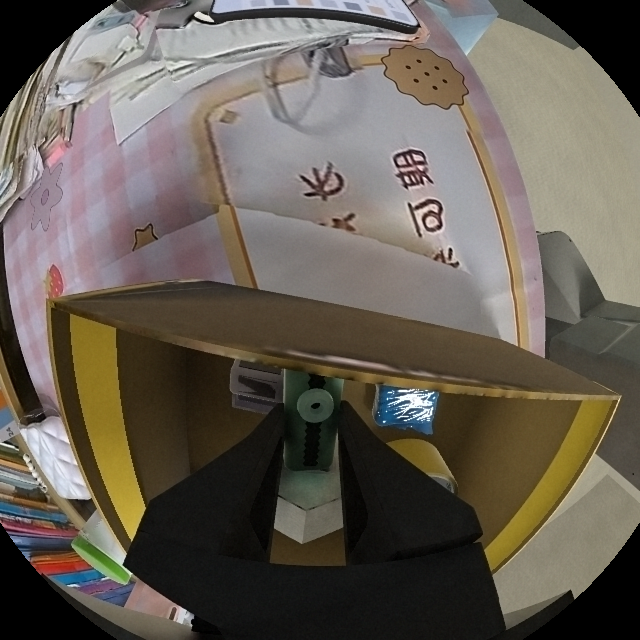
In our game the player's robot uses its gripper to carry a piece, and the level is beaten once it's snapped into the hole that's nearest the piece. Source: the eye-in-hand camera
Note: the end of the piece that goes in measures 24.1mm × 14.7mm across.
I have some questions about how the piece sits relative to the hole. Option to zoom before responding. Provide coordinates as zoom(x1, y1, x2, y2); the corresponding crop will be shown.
zoom(220, 360, 380, 520)
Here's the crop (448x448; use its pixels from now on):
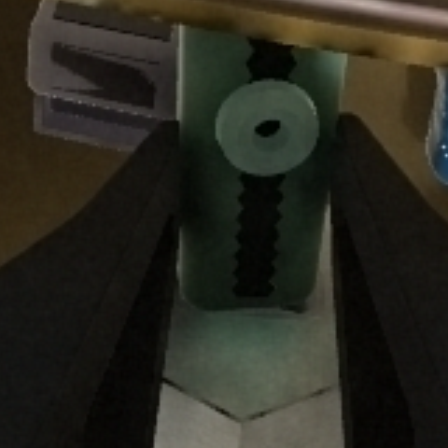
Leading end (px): (244, 292)
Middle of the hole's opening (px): (247, 284)
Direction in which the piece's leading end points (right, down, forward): [-0.08, 0.98, 0.18]

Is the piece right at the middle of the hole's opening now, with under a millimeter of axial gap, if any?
Yes
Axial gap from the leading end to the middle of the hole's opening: 0.3 mm
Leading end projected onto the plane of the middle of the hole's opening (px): (244, 293)
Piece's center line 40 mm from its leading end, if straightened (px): (264, 104)

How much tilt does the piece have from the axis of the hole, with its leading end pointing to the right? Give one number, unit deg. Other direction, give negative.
1

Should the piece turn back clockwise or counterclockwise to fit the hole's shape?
clockwise

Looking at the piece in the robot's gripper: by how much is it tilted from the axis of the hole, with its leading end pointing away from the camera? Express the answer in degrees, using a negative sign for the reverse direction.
-1

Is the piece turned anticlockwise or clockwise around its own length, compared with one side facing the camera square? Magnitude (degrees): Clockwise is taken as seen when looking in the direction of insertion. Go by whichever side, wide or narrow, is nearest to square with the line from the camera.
Anticlockwise, 12°

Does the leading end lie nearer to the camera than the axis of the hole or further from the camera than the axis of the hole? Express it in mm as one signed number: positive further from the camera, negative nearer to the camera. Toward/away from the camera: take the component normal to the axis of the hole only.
-2.8

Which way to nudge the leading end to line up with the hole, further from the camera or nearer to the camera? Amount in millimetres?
Further, 2.8 mm

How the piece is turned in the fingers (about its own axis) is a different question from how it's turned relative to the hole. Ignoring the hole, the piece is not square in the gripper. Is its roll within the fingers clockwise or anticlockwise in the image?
Anticlockwise

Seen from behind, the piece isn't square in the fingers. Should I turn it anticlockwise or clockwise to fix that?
clockwise
